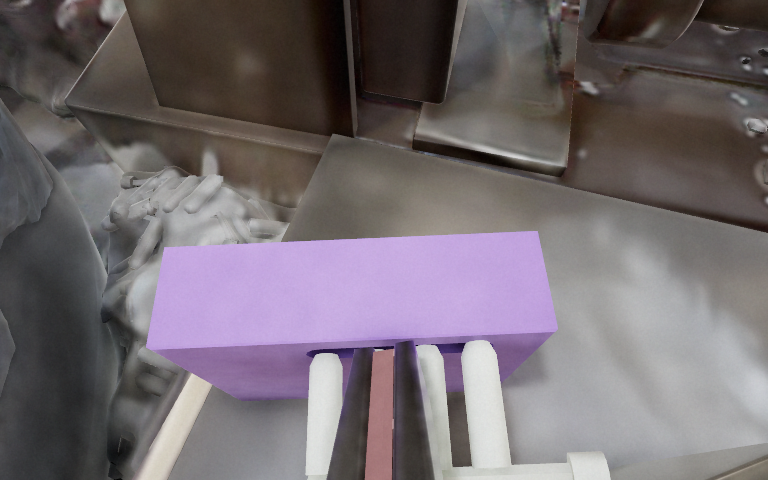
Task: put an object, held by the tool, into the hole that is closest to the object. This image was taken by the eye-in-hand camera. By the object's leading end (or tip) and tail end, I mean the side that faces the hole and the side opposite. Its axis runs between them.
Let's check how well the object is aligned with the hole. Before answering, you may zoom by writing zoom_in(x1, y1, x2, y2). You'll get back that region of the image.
zoom_in(210, 120, 570, 480)
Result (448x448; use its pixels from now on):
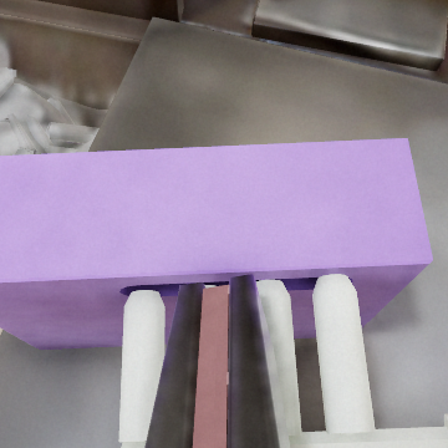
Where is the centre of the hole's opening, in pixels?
[236, 287]
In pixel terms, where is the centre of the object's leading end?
[236, 285]
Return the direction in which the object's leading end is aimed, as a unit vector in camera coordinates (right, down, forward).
[-0.03, -0.89, 0.45]
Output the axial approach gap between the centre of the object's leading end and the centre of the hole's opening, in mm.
0.7 mm
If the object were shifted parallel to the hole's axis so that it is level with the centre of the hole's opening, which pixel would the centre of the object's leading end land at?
[236, 282]
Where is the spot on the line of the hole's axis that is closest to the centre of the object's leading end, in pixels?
[236, 290]
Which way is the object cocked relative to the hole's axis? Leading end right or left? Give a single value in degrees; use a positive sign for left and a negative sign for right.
-1
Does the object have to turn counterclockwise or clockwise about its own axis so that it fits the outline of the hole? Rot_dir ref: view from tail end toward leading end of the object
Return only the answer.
Clockwise
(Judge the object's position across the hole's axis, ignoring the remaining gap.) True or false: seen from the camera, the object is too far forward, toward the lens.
True
